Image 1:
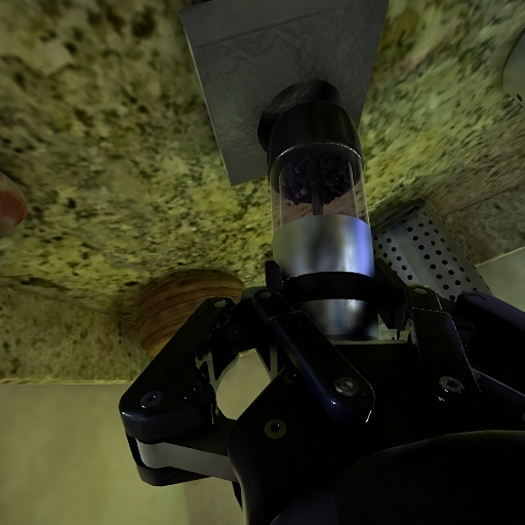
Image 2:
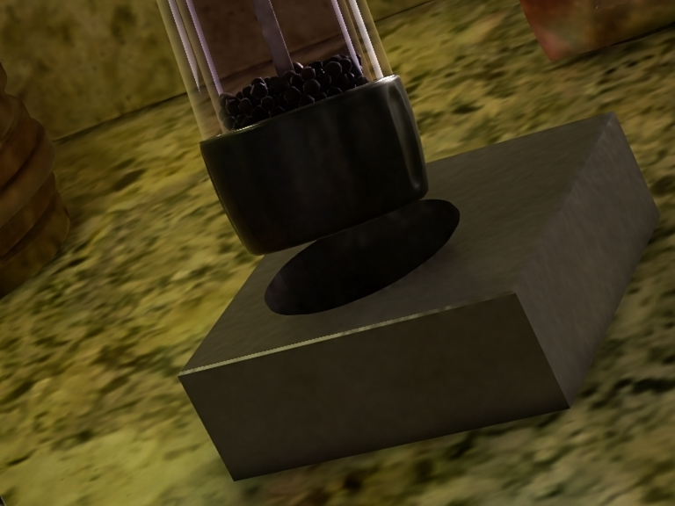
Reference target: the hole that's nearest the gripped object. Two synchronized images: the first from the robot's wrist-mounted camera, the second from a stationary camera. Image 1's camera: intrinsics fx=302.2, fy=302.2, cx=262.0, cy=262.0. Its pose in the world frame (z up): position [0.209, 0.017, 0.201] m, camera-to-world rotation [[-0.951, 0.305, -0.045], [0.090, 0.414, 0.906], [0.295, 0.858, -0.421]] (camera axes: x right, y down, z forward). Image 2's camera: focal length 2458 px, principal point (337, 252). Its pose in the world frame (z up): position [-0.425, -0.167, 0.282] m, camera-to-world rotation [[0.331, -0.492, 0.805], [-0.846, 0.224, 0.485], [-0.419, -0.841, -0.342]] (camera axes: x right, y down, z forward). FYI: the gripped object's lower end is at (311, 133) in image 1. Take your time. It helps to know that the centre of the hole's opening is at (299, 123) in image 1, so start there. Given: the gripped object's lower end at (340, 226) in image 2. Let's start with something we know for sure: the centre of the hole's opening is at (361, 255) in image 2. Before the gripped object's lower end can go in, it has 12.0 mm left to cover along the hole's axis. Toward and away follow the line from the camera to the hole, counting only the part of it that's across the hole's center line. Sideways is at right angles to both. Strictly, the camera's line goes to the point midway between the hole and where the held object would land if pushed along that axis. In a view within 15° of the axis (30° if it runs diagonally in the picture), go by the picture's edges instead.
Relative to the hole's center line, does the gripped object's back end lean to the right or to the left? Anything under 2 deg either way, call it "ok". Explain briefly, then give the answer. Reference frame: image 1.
Leading end at (311, 133)
50 mm back along its center line: (316, 195)
If it were straight, that would be at (340, 189)
The difference has a component of 24.2 px to the left
At about 1.71 px/mm, that's 24.2 / 1.71 = 14.2 mm
Its back end leans asin(14.2 / 50) = 16° that way, so its leading end points to the right
=> left
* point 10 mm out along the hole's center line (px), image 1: (305, 133)
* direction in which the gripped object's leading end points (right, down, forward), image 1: [0.00, -0.92, 0.38]
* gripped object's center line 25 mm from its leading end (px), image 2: (310, 143)
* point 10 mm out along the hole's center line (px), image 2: (346, 226)
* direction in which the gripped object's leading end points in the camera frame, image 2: [0.33, 0.94, 0.07]
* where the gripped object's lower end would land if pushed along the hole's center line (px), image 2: (357, 261)
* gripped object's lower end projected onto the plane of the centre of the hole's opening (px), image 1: (304, 122)
